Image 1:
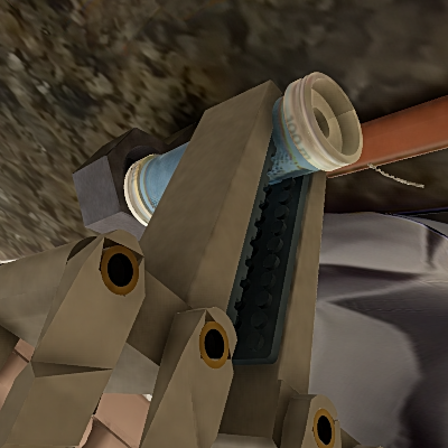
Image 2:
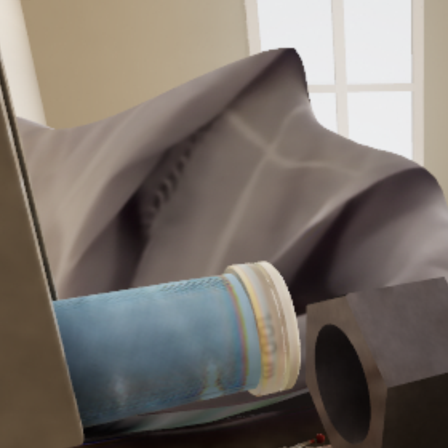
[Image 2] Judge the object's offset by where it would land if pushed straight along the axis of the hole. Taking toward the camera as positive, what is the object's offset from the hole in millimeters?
8.1 mm
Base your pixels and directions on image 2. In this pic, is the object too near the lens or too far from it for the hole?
Too near
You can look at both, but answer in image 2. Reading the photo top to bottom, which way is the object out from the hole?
Toward the top
